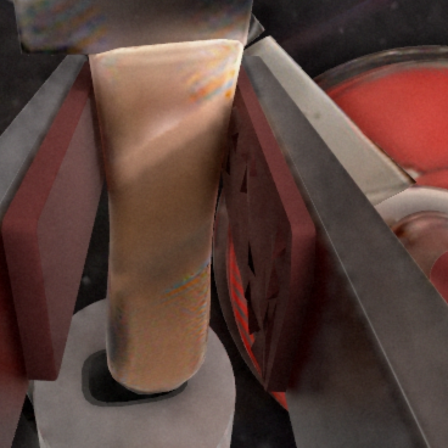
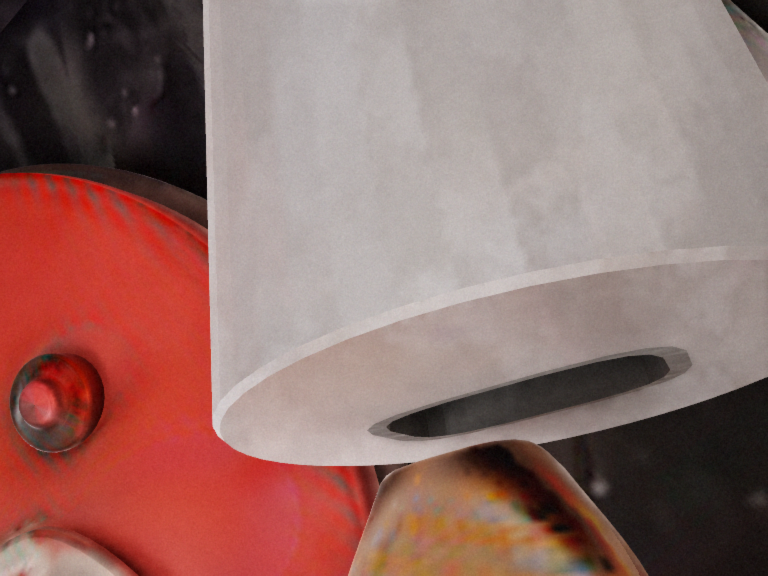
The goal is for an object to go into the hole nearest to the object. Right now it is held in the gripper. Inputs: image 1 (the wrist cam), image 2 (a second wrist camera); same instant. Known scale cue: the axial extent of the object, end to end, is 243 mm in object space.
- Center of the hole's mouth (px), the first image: (134, 372)
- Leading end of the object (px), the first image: (154, 369)
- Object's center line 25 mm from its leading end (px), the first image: (155, 330)
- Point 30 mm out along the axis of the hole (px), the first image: (133, 301)
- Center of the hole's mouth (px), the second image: (522, 402)
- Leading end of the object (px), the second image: (469, 467)
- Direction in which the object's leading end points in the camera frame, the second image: [-0.05, -0.78, 0.62]
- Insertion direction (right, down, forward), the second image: [-0.14, -0.89, 0.42]
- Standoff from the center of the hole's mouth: 5.6 mm
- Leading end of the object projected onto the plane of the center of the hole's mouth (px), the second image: (458, 410)
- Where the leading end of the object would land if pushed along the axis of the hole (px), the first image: (154, 382)

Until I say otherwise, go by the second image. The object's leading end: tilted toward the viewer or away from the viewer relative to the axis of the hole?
Away

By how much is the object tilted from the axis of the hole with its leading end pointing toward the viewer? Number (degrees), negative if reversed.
-13.9

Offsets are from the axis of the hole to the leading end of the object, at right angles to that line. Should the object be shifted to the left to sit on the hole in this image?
No

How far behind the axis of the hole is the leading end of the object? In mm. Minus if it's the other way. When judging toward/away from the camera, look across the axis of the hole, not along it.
-1.8

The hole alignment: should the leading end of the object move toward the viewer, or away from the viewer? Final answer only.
Away

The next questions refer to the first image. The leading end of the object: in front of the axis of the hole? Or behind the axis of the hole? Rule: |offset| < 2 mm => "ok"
In front

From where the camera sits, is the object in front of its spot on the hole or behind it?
in front

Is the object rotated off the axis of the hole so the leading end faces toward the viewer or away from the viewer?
Away

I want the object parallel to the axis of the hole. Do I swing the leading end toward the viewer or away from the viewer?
Toward

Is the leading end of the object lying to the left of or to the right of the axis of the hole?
Right

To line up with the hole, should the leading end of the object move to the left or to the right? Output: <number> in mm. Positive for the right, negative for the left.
-6.1
